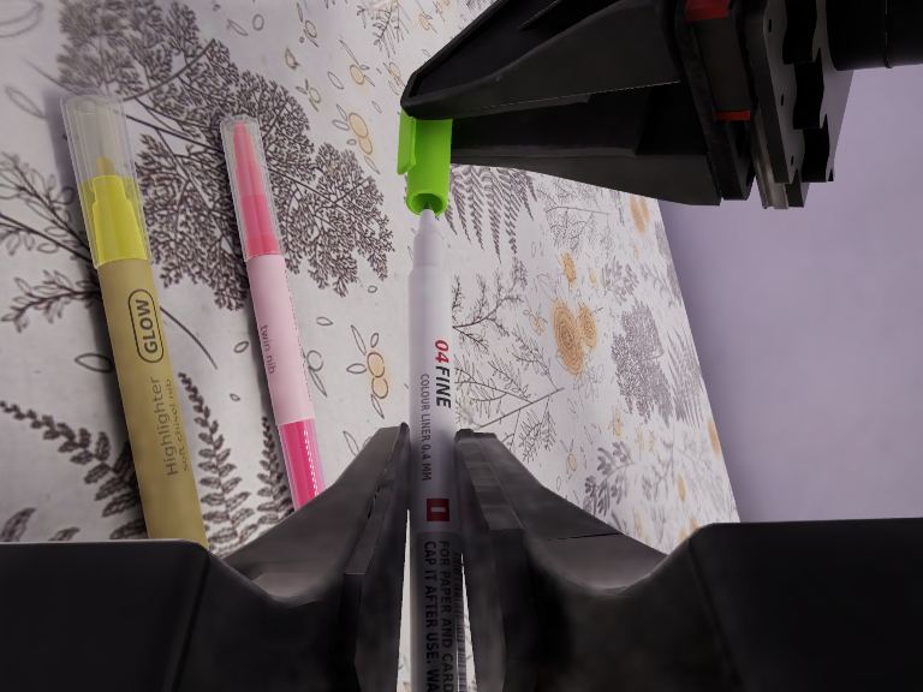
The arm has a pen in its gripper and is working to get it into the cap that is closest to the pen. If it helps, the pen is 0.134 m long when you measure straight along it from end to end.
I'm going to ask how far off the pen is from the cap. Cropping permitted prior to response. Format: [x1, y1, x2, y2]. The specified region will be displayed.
[360, 120, 510, 270]
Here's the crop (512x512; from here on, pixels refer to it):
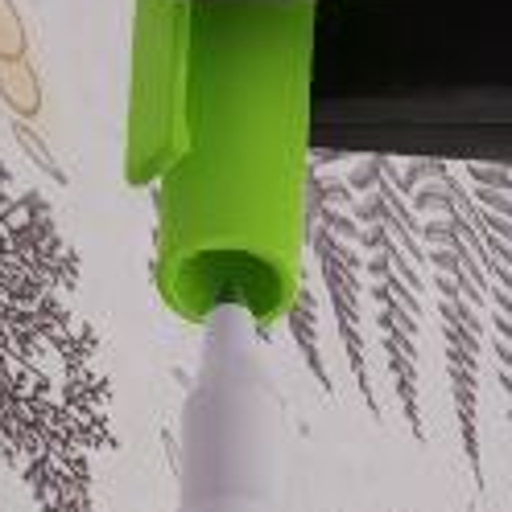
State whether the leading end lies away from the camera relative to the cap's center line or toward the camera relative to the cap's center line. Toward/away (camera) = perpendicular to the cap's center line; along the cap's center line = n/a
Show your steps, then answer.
Leading end at (228, 280), cap at (227, 285)
Gap along the axis ≈ 3.1 mm
Pushed straight in, it lands at (230, 248)
Its miss has a component of 36.9 px toward the camera
Scale that way ≈ 8.58 px/mm
Offset = 36.9 / 8.58 = 4.3 mm
Answer: toward
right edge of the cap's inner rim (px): (281, 289)
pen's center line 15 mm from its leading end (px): (232, 441)
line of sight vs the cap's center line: 50 deg
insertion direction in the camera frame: [0.03, -0.88, 0.48]
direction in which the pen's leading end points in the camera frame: [-0.04, -0.87, 0.49]
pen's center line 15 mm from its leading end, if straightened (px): (218, 442)
